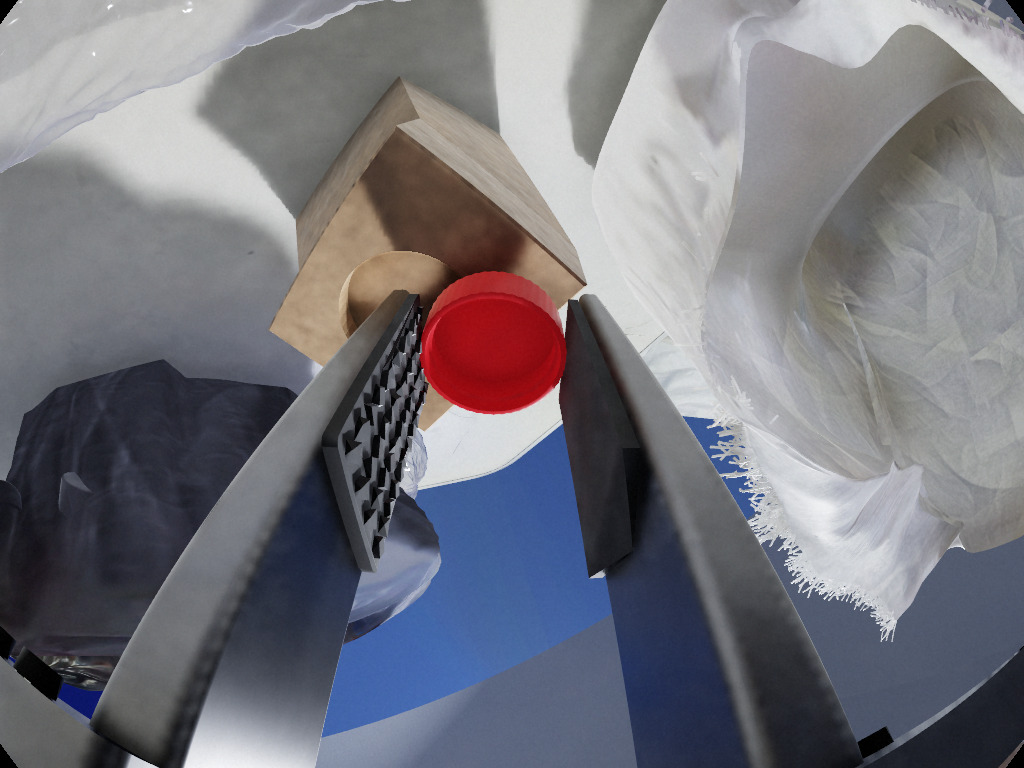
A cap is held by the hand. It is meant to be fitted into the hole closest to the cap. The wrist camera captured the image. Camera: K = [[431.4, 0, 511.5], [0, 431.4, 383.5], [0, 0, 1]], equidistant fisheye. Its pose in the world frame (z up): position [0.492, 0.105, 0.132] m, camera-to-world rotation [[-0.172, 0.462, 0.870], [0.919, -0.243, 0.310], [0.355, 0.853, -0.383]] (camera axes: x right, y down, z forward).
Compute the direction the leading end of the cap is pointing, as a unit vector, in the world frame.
[0.41, 0.40, -0.82]

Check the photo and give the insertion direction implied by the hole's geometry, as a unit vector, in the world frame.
[0.39, 0.41, -0.82]

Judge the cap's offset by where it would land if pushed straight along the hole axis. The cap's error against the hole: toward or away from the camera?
Toward

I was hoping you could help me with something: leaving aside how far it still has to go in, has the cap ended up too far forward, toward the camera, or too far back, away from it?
forward
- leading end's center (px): (494, 331)
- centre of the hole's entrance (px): (406, 318)
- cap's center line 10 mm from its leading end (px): (492, 355)
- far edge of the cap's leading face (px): (476, 382)
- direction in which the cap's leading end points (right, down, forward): [0.00, -0.61, 0.79]
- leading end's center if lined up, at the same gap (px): (400, 333)
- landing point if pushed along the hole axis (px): (496, 316)
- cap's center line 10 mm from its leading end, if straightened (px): (492, 356)
